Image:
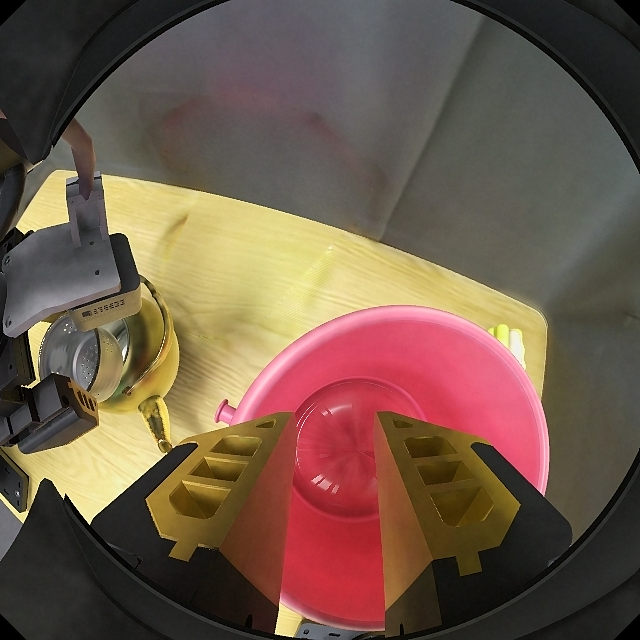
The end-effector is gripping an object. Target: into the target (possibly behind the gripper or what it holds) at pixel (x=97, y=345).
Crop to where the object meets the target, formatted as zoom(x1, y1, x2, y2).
zoom(0, 250, 250, 500)
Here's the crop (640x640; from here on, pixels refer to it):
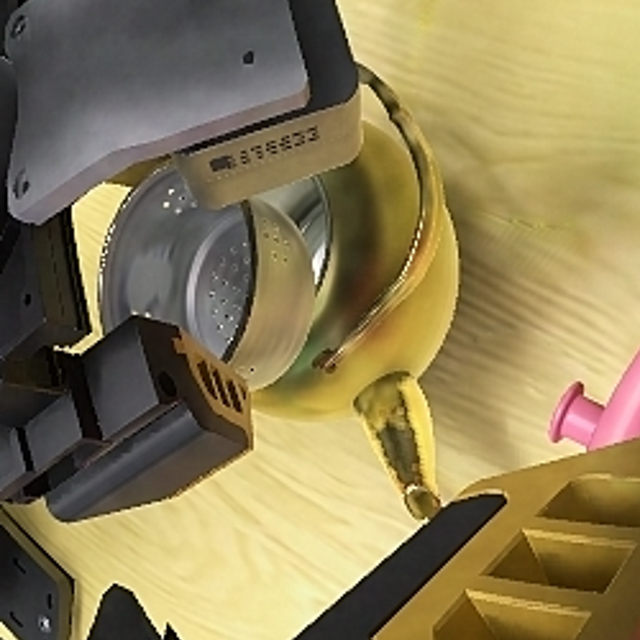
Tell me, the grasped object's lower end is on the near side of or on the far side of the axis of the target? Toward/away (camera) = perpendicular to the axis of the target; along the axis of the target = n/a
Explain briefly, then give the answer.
Leading end at x=249, y=297, target at x=250, y=244
Gap along the axis ≈ 17.2 mm
Pushed straight in, it lands at x=276, y=304
Its miss has a component of 39.2 px to the near side
Scale that way ≈ 1.98 px/mm
Offset = 39.2 / 1.98 = 19.8 mm
So: near side
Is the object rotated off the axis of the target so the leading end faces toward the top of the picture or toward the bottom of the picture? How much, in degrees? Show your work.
Leading end at x=249, y=297
30 mm back along its center line: x=194, y=281
If it were straight, that would be at x=195, y=282
The difference has a component of 0.7 px toward the top of the picture
At about 3.18 px/mm, that's 0.7 / 3.18 = 0.2 mm
Its back end leans asin(0.2 / 30) = 0° that way
So: 0°
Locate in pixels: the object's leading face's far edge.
x=193, y=277
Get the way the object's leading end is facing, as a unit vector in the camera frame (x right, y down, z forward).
[-0.05, 0.28, 0.96]
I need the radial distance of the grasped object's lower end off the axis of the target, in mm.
27.0
